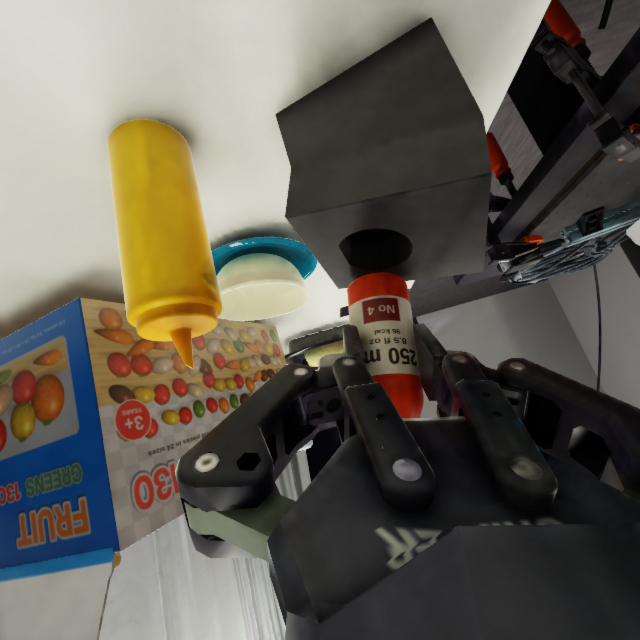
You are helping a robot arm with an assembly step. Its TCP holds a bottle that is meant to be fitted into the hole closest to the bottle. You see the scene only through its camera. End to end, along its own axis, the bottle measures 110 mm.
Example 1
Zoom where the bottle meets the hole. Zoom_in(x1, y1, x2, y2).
zoom_in(290, 160, 550, 420)
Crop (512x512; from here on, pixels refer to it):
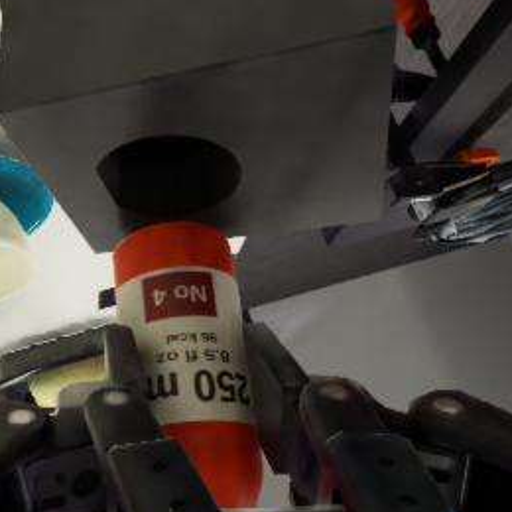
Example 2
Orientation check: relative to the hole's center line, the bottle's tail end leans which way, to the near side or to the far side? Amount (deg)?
Near side, 1 degree
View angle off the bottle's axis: 62 degrees
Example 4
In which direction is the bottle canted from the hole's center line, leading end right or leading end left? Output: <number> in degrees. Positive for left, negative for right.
6
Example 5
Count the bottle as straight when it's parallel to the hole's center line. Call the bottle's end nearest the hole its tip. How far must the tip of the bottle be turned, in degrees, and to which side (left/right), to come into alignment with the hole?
6 degrees, right
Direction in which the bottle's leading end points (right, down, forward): [-0.04, -0.92, 0.40]
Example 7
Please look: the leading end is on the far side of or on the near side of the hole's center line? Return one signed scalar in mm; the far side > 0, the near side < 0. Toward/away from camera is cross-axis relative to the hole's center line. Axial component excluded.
24.1
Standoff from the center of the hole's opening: 6.2 mm
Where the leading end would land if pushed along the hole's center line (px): (169, 227)
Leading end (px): (168, 247)
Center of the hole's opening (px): (166, 179)
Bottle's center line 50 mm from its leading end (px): (190, 424)
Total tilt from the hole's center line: 6 degrees
